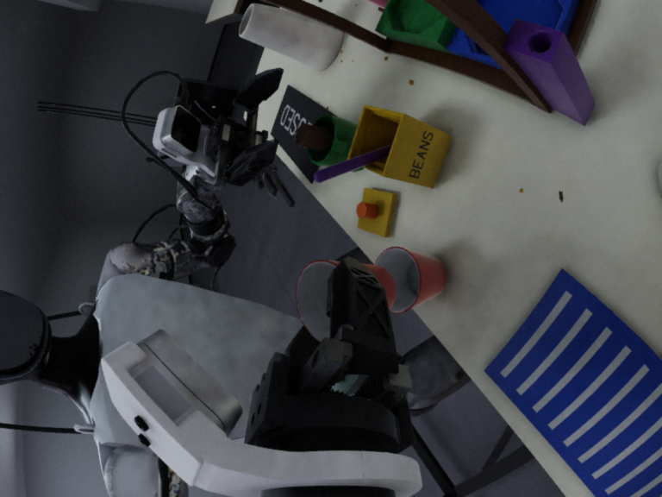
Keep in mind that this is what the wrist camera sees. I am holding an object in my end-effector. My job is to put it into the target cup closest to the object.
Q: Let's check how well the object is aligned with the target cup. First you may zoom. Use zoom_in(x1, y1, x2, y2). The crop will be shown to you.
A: zoom_in(280, 200, 480, 400)
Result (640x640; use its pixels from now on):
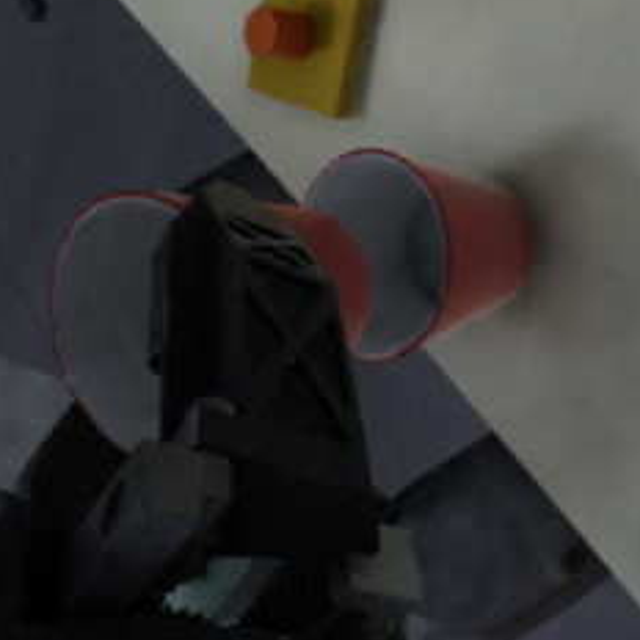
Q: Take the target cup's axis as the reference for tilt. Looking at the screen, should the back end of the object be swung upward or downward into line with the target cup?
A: upward
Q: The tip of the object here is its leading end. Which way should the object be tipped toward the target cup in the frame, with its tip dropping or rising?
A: dropping
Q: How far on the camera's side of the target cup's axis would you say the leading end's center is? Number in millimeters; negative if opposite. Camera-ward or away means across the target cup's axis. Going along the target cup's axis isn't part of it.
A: 11
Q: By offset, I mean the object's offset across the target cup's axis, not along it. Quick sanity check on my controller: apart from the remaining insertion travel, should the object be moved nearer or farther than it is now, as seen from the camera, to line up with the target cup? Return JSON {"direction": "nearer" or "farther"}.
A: {"direction": "farther"}
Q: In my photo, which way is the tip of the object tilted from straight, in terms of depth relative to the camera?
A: Away from the camera
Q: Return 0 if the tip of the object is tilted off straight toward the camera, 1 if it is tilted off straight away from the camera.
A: 1
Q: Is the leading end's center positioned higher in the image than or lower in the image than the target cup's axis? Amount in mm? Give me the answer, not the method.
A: Lower, 6 mm
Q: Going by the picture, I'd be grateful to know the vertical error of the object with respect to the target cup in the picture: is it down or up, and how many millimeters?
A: Down, 6 mm
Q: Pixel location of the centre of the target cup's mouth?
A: (367, 255)
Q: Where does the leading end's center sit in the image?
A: (304, 285)
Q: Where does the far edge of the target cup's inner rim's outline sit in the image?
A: (299, 262)
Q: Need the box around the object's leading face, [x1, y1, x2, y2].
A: [242, 205, 372, 363]
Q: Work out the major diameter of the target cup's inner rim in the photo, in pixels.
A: 201 px
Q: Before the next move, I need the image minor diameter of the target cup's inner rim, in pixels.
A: 144 px
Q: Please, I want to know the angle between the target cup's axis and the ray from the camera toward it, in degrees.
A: 43°
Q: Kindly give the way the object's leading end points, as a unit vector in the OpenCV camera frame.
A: [0.69, -0.09, 0.71]
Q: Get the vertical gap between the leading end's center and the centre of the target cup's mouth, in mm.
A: 33 mm
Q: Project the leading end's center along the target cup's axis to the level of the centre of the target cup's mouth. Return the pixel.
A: (403, 274)
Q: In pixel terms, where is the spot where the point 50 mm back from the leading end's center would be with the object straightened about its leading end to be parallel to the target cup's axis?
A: (111, 303)
